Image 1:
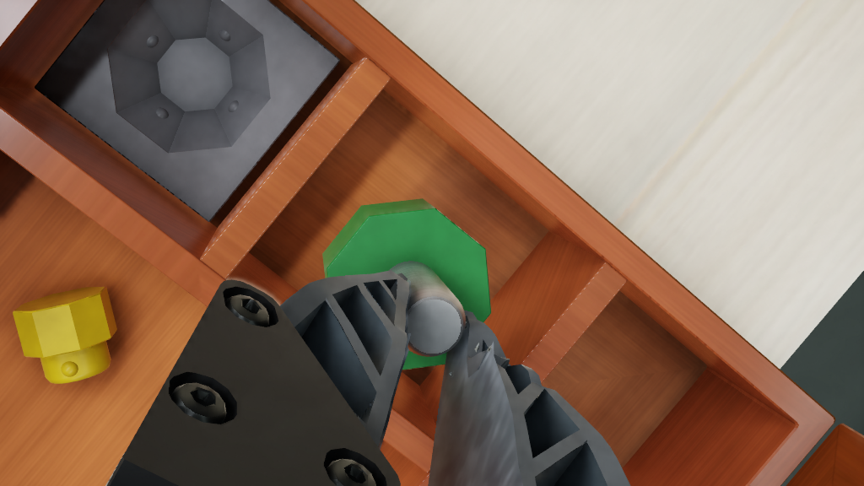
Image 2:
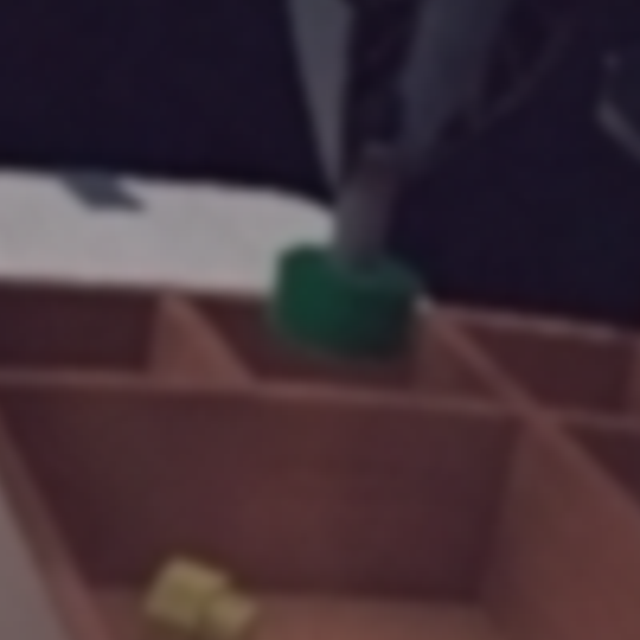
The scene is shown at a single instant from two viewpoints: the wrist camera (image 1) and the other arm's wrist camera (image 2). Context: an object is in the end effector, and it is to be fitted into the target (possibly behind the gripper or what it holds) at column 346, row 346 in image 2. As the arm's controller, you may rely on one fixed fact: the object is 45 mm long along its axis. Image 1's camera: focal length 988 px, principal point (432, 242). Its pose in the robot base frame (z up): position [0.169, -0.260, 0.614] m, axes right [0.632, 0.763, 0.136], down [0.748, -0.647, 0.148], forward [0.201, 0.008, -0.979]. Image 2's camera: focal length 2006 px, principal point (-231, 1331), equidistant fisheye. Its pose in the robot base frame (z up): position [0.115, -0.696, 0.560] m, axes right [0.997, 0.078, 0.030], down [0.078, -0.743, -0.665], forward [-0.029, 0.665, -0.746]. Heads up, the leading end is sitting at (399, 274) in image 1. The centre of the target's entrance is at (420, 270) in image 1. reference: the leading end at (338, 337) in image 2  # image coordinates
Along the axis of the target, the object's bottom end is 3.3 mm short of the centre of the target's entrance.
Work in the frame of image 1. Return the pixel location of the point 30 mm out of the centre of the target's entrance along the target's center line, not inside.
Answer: (441, 300)

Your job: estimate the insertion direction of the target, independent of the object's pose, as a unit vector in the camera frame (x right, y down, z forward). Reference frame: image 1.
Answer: [-0.14, -0.15, 0.98]

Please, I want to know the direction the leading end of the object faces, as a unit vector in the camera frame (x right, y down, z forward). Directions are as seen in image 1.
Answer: [-0.15, -0.15, 0.98]

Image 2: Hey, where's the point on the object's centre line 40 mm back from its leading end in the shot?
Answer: (369, 169)

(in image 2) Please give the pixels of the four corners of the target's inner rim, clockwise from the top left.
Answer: (186, 297), (425, 318), (513, 404), (255, 381)

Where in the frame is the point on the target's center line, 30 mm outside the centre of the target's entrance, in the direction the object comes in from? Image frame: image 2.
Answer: (368, 223)

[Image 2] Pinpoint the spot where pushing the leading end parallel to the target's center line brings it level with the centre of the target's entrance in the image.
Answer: (336, 350)

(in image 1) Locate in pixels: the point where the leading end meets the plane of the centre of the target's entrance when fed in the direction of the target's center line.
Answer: (397, 271)

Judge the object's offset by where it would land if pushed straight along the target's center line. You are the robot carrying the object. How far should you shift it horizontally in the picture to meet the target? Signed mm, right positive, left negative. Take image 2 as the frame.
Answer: +2.0 mm

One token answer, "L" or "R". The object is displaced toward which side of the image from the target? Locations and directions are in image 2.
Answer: L

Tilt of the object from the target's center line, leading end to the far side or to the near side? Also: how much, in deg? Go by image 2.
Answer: Near side, 1 degree

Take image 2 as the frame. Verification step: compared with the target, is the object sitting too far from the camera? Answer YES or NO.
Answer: NO

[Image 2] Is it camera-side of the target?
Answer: Yes.
